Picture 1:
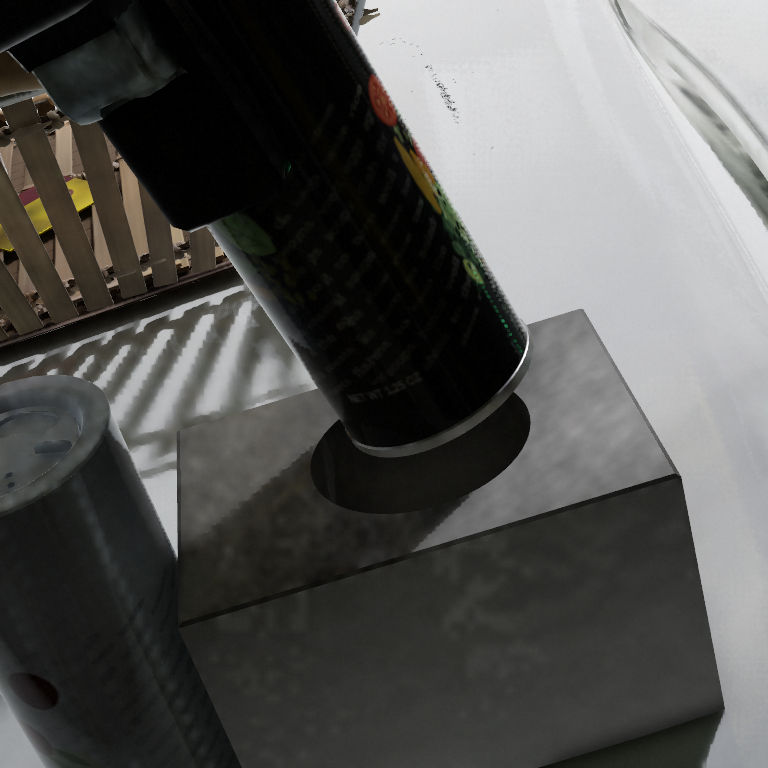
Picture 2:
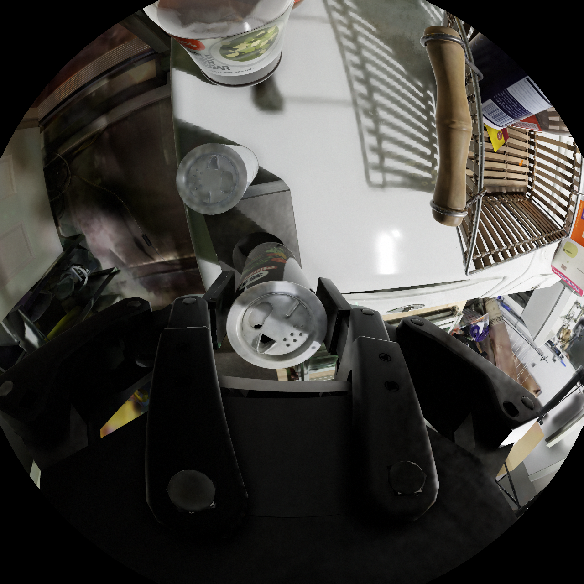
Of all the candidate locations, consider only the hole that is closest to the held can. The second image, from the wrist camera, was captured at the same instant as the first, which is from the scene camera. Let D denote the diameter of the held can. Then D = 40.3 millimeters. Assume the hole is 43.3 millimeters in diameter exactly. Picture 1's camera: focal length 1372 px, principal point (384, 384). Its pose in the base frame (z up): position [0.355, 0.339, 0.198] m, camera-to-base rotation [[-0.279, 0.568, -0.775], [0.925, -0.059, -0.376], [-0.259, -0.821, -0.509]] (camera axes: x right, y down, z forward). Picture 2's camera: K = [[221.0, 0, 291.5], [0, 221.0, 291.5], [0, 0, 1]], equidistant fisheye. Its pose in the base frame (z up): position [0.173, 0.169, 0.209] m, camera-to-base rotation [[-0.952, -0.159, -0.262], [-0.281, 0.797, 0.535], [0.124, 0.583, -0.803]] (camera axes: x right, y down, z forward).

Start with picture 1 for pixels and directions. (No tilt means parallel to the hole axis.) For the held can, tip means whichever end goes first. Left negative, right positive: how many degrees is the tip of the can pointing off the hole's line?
14.1°
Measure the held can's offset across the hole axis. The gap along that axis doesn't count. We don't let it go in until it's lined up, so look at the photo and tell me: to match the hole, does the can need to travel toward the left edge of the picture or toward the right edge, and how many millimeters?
Toward the left edge, 7.0 mm
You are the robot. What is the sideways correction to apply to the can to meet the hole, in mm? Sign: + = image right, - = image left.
-7.0 mm
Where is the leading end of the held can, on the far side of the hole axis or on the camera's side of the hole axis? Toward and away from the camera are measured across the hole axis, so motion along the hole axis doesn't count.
Far side
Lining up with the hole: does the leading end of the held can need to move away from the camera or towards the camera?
Towards
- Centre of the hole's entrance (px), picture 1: (419, 441)
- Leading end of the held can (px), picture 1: (440, 386)
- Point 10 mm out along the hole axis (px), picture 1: (405, 398)
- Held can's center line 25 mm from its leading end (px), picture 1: (377, 286)
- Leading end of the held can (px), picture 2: (271, 267)
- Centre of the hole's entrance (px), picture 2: (259, 257)
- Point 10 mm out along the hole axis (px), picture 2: (259, 264)
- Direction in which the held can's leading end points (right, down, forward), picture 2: [-0.11, -0.37, 0.92]
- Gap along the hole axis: 6.1 mm
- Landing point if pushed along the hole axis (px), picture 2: (270, 263)
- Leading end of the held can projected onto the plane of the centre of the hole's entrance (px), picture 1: (447, 411)
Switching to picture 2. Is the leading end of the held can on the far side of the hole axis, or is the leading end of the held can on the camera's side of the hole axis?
Far side
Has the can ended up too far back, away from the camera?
Yes
